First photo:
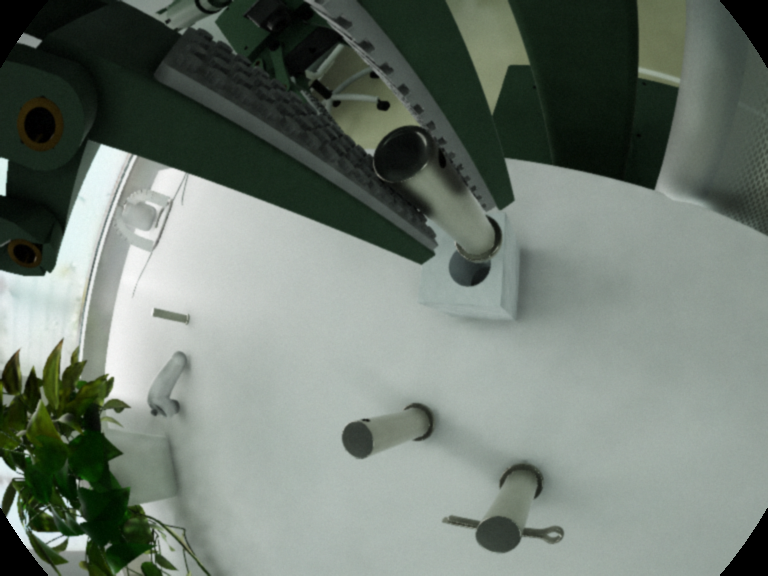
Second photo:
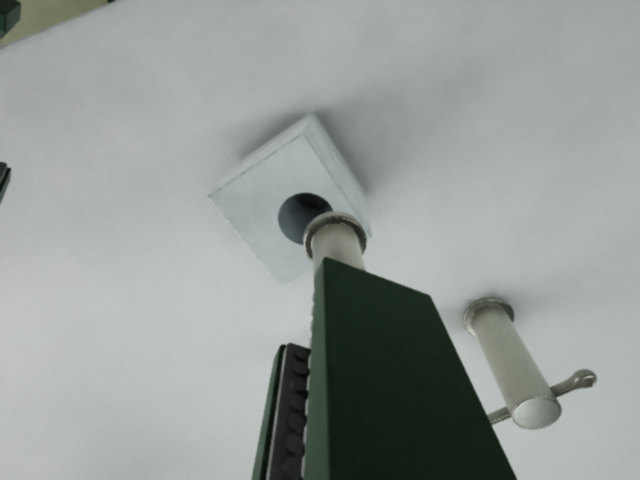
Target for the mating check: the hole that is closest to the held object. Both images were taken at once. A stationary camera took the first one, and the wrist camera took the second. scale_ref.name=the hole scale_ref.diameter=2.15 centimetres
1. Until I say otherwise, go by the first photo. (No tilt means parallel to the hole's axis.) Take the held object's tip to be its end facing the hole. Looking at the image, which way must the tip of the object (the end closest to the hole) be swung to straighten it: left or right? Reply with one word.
right

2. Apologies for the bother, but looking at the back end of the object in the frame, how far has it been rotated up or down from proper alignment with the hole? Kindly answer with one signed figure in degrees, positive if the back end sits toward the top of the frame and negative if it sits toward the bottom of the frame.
-6°

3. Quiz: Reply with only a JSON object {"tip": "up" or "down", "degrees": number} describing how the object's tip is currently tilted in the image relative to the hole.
{"tip": "up", "degrees": 6}
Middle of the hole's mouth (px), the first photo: (469, 264)
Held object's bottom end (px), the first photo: (479, 239)
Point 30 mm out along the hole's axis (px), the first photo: (446, 242)
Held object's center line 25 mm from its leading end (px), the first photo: (460, 217)
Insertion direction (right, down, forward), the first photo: [0.54, 0.23, 0.81]
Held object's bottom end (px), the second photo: (334, 238)
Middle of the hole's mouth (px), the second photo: (306, 219)
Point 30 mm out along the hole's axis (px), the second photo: (297, 258)
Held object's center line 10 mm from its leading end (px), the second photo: (337, 256)
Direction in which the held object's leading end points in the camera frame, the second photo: [-0.04, -0.50, 0.87]
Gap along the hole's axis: 31.1 mm
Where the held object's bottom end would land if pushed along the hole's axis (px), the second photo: (336, 200)
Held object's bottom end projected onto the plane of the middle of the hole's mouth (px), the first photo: (496, 264)

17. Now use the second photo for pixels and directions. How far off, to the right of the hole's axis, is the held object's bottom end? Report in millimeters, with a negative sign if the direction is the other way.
10.0

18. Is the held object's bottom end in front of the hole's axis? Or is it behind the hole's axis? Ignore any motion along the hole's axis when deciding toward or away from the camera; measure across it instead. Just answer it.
In front
